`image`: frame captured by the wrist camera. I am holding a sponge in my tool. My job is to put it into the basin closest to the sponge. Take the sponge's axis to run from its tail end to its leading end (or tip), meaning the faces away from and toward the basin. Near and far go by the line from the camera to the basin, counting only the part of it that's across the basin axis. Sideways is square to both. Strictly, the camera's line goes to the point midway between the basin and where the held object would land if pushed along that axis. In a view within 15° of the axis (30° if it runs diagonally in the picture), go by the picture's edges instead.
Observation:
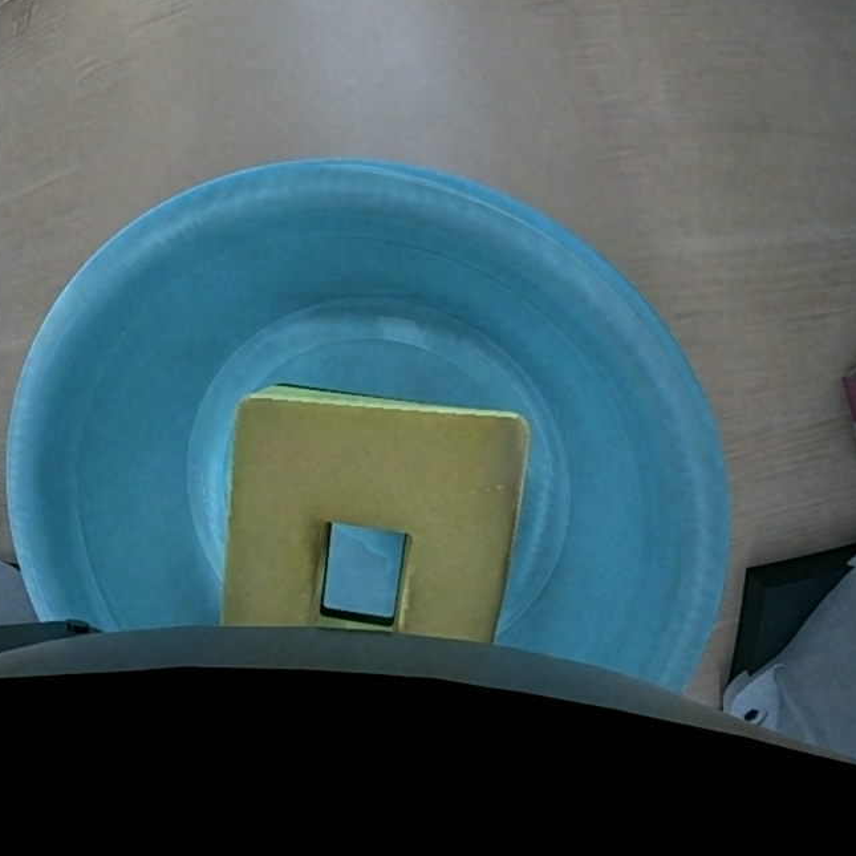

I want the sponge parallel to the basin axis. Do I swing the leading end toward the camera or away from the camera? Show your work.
Leading end at (364, 569)
20 mm back along its center line: (358, 598)
If it were straight, that would be at (346, 602)
The difference has a component of 8.9 px toward the camera
At about 3.39 px/mm, that's 8.9 / 3.39 = 2.6 mm
Its tail end leans asin(2.6 / 20) = 7° that way, so its leading end points away from the camera
=> Toward

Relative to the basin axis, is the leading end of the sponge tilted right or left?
Left

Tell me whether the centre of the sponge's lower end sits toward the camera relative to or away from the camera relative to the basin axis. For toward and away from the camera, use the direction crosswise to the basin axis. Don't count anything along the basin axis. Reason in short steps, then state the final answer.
Leading end at (364, 569), basin at (313, 574)
Gap along the axis ≈ 10.1 mm
Pushed straight in, it lands at (372, 555)
Its miss has a component of 46.9 px toward the camera
Scale that way ≈ 2.85 px/mm
Offset = 46.9 / 2.85 = 16.5 mm
=> Toward
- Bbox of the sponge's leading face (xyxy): [243, 381, 507, 720]
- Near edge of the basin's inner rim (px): (498, 260)
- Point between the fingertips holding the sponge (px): (345, 683)
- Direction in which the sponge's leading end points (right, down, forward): [0.08, 0.01, 1.00]
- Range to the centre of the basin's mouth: 17.6 cm
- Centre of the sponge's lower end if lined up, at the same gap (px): (302, 588)
